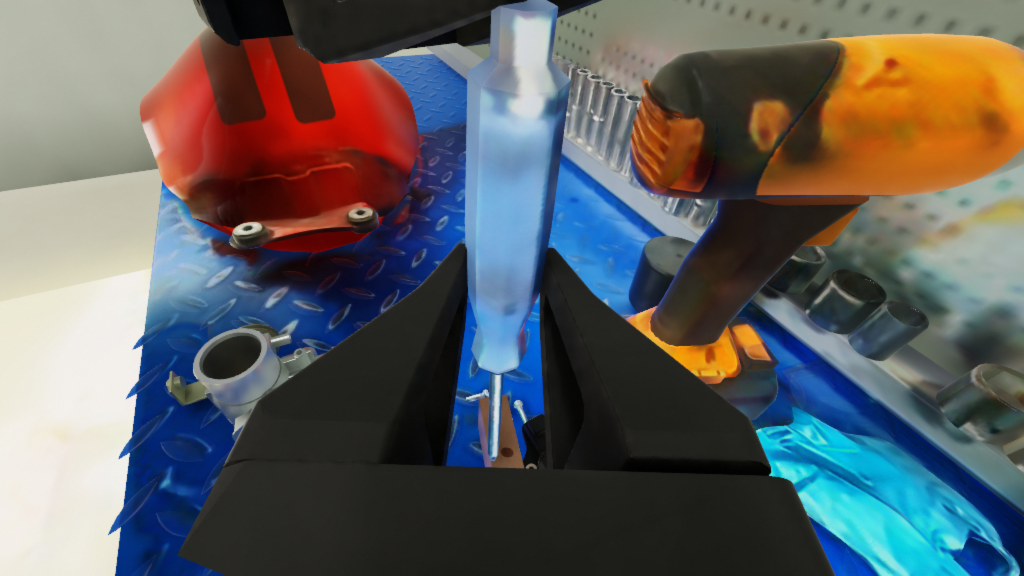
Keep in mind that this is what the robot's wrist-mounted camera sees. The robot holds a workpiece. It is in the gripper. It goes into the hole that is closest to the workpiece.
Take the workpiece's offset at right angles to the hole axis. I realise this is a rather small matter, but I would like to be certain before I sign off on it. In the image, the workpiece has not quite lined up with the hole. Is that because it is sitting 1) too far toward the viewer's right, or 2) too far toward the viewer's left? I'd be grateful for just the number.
2

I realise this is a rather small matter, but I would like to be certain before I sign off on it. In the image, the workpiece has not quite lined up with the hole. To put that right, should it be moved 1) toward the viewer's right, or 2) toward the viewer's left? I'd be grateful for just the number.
1

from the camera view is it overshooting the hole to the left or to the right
to the left

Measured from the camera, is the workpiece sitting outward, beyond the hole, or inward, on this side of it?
Inward

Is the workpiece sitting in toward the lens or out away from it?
in
